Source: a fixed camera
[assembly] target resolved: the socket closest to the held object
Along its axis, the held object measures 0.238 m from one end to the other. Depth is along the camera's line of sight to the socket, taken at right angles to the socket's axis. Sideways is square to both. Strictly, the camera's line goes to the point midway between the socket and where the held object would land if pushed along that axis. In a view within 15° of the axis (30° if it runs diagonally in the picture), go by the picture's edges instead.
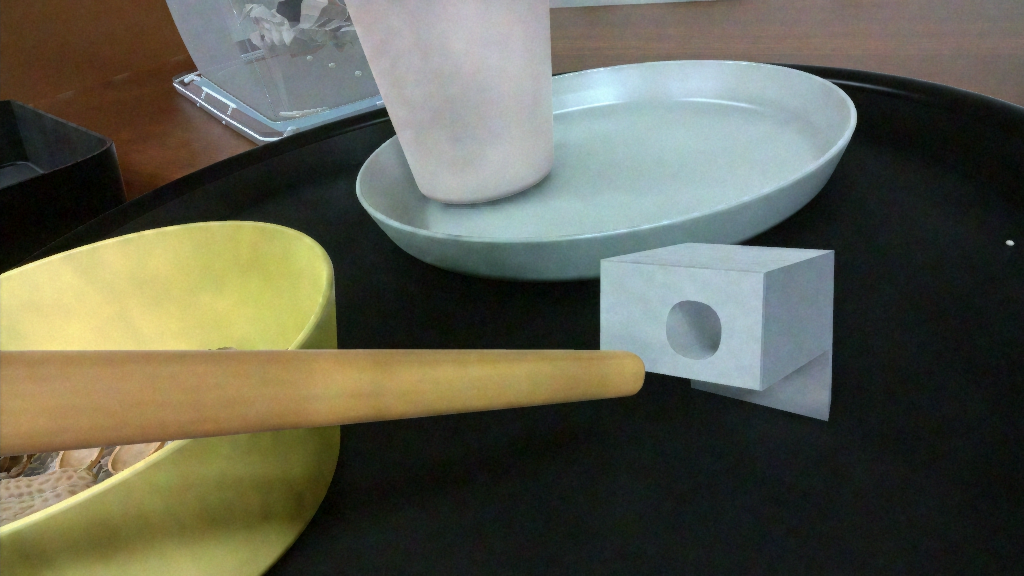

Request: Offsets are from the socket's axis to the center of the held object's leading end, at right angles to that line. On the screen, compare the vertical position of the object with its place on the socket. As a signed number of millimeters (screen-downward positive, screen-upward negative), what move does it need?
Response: -2 mm
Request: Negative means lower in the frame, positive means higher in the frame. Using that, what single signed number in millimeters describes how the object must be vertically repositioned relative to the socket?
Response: +2 mm
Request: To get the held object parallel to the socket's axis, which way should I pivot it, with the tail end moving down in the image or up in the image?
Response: Down
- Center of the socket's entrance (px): (693, 330)
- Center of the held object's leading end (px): (628, 372)
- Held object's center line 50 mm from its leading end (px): (371, 385)
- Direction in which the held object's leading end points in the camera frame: [0.65, 0.06, 0.75]
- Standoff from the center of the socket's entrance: 23 mm
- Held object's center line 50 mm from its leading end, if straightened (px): (384, 477)
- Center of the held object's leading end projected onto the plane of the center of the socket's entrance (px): (695, 344)
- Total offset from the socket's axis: 3 mm
